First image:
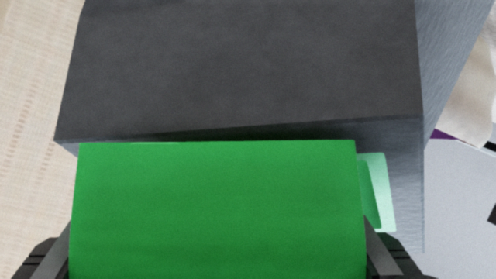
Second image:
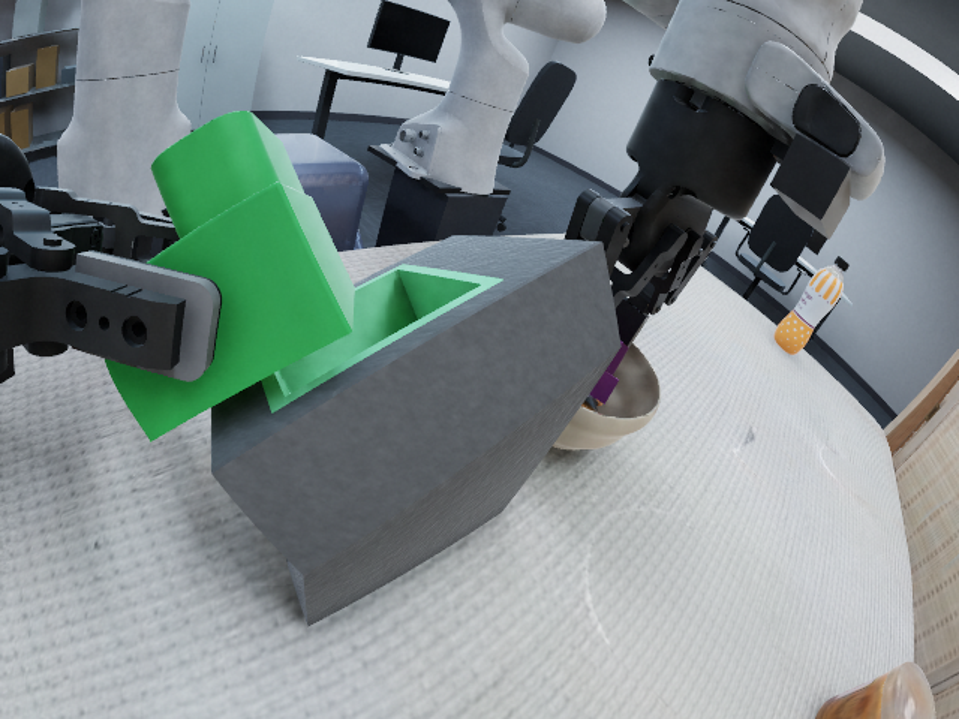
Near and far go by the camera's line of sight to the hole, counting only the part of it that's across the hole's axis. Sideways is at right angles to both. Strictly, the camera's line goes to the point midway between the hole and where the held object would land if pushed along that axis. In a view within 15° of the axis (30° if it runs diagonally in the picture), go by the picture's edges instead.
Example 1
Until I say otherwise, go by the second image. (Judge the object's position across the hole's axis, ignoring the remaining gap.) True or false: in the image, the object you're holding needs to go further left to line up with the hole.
False

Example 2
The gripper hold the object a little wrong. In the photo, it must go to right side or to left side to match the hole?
Right side

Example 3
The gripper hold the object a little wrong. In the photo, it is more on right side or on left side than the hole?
Left side

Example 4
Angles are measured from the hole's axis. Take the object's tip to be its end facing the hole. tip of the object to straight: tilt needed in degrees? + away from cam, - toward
+5°

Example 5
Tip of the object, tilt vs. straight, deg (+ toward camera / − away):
5°

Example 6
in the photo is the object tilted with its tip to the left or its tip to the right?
right

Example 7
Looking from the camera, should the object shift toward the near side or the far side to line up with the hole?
Far side

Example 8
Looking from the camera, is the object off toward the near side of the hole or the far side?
Near side

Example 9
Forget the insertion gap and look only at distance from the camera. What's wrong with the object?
Too close to the camera.
